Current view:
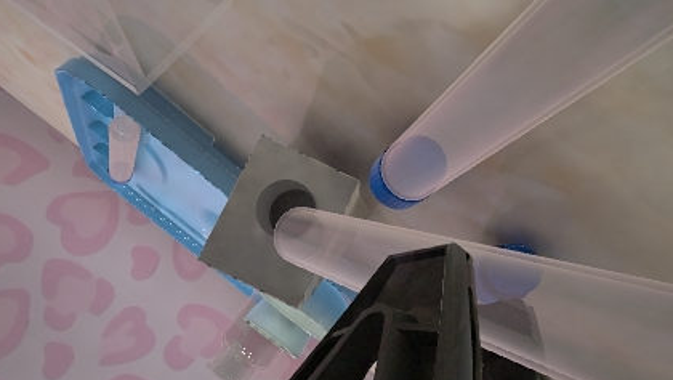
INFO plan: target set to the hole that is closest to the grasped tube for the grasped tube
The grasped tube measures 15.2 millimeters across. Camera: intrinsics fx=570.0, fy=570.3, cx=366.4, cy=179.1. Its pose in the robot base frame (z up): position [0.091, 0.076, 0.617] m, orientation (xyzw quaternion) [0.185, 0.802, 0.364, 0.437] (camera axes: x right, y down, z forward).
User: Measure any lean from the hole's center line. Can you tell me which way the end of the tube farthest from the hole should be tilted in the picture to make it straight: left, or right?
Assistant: Left
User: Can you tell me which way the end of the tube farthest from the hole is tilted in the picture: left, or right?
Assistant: Right
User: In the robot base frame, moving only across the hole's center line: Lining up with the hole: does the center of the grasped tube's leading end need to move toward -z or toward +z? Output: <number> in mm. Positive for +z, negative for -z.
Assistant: -3.0
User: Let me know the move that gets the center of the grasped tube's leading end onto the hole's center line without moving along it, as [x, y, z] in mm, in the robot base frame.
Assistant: [3.6, -7.6, -3.0]
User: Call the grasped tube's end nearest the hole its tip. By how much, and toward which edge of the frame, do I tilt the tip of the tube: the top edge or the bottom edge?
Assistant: 8° toward the bottom edge
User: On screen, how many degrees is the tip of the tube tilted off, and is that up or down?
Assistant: 8°, up
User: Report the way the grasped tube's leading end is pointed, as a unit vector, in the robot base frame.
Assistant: [1.00, 0.06, -0.07]
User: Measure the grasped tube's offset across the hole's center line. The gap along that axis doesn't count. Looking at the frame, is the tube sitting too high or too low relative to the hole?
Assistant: Too low
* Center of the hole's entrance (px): [285, 209]
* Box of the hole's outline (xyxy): [255, 179, 315, 239]
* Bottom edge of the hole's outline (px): [285, 239]
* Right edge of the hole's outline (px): [316, 209]
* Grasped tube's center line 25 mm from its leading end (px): [341, 248]
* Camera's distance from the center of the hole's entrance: 16.1 cm
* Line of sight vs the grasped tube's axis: 23°
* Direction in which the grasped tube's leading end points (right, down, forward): [-0.47, -0.03, 0.88]
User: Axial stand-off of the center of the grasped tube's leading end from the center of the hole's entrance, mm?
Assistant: Hard to tell when looking along the axis: roughly 3 to 20 mm. A side view would help.
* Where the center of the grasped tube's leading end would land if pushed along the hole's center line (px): [303, 236]
